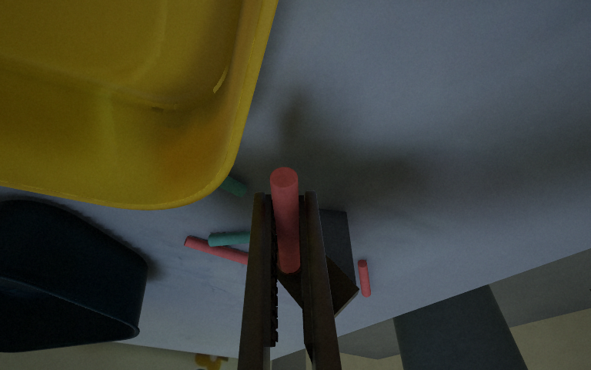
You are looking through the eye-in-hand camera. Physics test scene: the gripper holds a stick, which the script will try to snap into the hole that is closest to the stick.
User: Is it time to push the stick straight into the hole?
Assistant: No. Tilt the stick's rear end 9° to the left and 13° toward the bottom of the picture, pivoting on its leading end. Move the stick 3 mm toward the top of the picture. Then slide it straight in.

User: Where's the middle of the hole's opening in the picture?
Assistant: (290, 259)

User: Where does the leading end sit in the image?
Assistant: (290, 263)

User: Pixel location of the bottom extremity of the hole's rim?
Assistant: (290, 273)

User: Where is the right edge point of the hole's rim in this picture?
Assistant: (304, 258)

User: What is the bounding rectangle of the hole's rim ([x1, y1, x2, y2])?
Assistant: [276, 245, 304, 273]

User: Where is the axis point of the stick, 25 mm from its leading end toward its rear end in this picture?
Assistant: (288, 242)

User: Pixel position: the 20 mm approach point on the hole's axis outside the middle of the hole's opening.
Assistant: (282, 251)

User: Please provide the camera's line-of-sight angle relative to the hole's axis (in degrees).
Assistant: 15

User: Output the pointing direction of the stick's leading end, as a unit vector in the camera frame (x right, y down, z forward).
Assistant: [0.01, 0.60, 0.80]

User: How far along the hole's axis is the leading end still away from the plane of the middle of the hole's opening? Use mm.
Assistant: Unclear from nearly end-on: roughly 0 to 9 mm. A side view would settle it.

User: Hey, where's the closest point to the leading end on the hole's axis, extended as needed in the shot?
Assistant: (289, 258)

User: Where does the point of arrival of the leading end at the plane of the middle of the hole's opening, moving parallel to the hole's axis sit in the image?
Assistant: (291, 264)

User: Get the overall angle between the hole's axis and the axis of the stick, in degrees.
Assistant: 16
